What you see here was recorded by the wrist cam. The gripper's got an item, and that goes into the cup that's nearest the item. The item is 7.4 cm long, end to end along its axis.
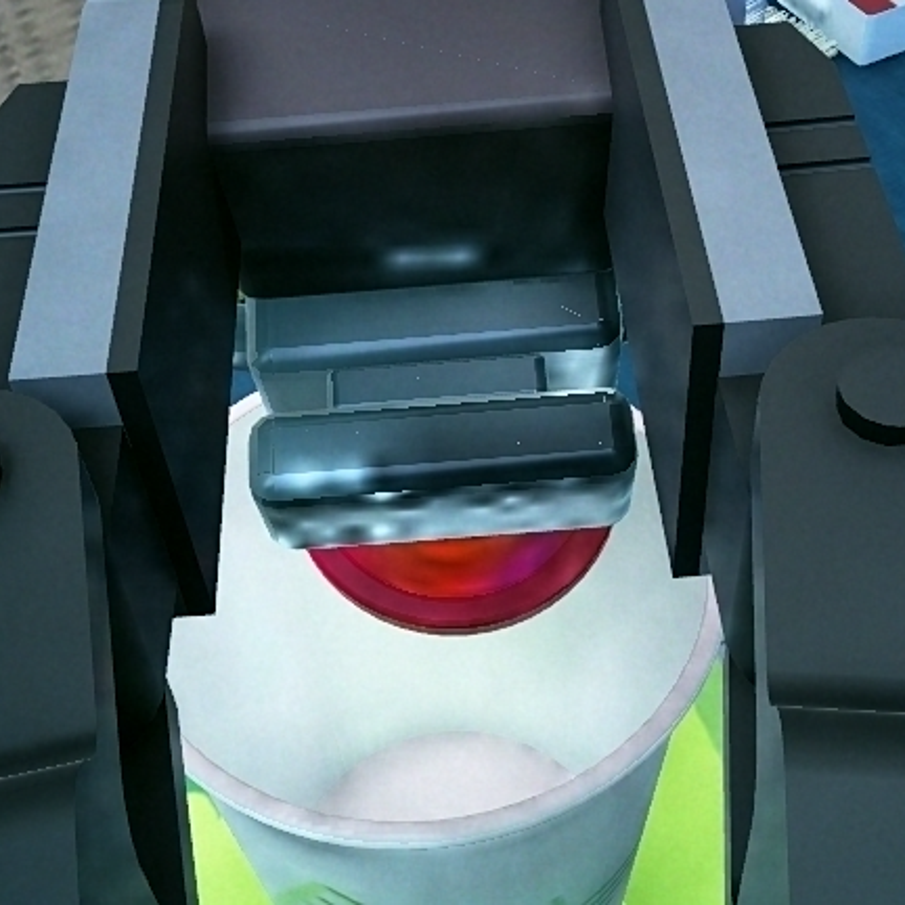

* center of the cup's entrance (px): (417, 562)
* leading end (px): (456, 483)
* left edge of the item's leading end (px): (295, 505)
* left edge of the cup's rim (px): (131, 600)
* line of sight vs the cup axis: 38.1°
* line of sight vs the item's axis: 21.6°
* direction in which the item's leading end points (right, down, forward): [0.04, 0.38, 0.92]
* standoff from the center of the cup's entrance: 13.5 mm
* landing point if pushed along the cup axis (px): (464, 556)
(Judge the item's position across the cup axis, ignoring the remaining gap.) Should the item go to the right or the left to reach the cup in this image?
The left
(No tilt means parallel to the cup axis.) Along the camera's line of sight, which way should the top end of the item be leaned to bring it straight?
Away from the camera
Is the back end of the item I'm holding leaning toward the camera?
Yes.
